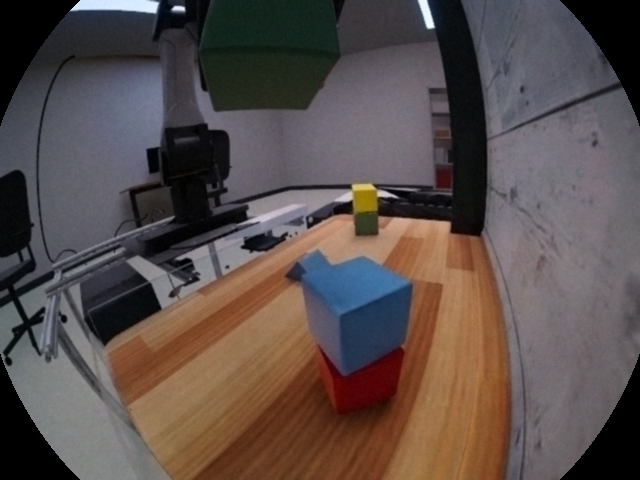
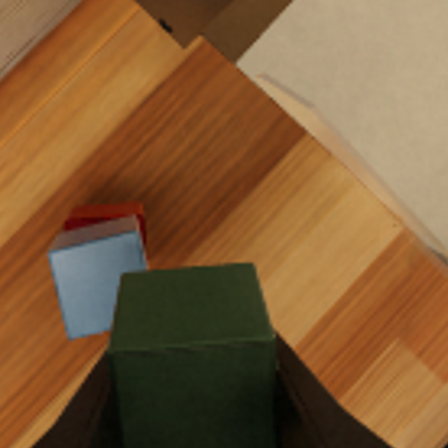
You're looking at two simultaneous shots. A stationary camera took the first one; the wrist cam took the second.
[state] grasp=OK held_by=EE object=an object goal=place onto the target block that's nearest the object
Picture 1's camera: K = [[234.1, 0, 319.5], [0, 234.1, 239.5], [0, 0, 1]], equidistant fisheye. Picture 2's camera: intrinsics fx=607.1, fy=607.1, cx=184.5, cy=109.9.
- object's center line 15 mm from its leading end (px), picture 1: [266, 43]
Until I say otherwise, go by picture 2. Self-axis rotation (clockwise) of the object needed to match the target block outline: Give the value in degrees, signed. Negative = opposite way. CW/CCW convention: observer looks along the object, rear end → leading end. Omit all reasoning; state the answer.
-7.6
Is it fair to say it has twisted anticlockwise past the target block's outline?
No
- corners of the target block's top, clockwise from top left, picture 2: [45, 251], [137, 229], [158, 318], [67, 342]
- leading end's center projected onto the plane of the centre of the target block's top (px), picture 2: [172, 257]
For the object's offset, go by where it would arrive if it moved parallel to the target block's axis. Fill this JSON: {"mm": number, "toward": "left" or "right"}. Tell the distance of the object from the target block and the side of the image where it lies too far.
{"mm": 22.6, "toward": "right"}
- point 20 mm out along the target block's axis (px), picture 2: [99, 306]
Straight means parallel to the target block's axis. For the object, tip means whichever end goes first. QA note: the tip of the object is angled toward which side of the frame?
Right
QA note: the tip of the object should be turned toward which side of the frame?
Left
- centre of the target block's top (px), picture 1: [354, 278]
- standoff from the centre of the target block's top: 60.3 mm
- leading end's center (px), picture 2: [192, 325]
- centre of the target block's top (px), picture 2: [102, 285]
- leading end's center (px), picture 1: [265, 86]
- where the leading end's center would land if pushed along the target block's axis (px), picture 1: [294, 304]
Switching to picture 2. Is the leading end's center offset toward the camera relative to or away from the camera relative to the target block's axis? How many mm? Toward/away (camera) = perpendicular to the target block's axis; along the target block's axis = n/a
toward, 6.8 mm
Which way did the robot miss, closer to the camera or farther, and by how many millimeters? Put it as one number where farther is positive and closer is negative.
-6.8 mm
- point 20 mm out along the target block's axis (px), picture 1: [352, 222]
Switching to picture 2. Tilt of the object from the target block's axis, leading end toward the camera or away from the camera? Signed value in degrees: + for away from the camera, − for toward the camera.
-12.2
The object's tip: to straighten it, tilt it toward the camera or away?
Away, by 12.2°.
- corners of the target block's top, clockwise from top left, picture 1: [299, 273], [364, 254], [415, 281], [339, 315]
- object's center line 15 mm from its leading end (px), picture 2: [194, 368]
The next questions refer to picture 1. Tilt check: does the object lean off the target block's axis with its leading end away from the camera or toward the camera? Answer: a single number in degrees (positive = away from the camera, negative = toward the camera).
-13.1
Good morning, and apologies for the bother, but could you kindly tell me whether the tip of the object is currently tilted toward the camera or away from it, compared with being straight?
Toward
